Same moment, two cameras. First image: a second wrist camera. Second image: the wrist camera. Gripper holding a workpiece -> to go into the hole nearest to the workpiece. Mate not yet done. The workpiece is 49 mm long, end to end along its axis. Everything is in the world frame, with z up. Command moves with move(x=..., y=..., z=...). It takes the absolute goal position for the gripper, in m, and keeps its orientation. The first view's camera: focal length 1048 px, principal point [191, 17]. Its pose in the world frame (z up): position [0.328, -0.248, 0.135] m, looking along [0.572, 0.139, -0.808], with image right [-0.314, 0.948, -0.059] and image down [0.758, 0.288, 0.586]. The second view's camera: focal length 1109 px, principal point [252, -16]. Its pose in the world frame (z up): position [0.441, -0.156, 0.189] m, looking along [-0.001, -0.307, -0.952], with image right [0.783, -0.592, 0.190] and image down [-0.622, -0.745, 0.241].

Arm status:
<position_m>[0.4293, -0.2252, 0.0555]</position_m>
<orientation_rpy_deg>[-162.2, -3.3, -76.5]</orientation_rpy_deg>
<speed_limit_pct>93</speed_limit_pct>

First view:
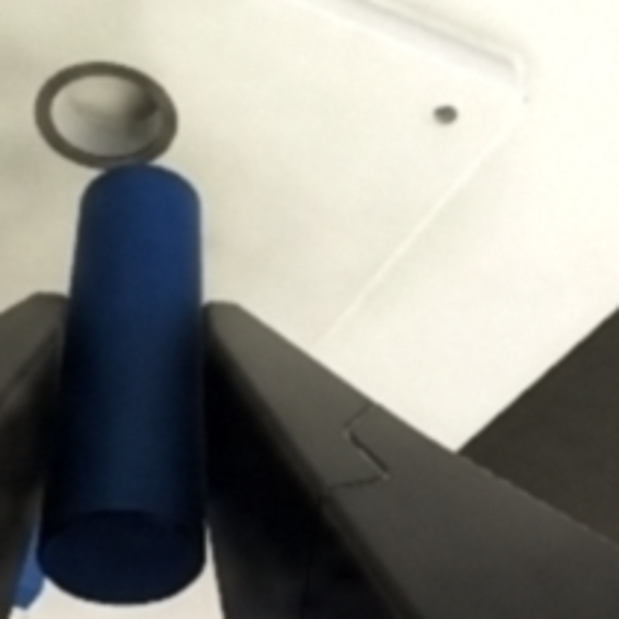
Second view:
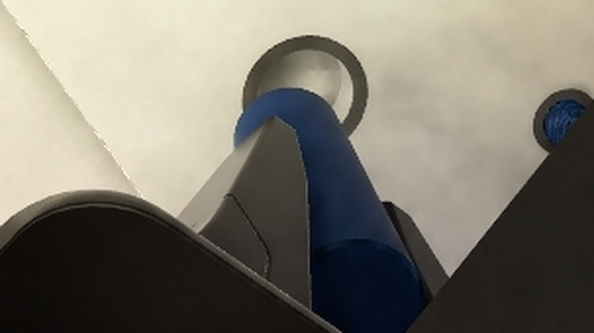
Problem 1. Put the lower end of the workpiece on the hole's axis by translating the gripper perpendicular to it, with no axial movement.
move(x=0.4346, y=-0.2314, z=0.0555)
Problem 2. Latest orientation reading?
[-162.2, -3.3, -76.5]
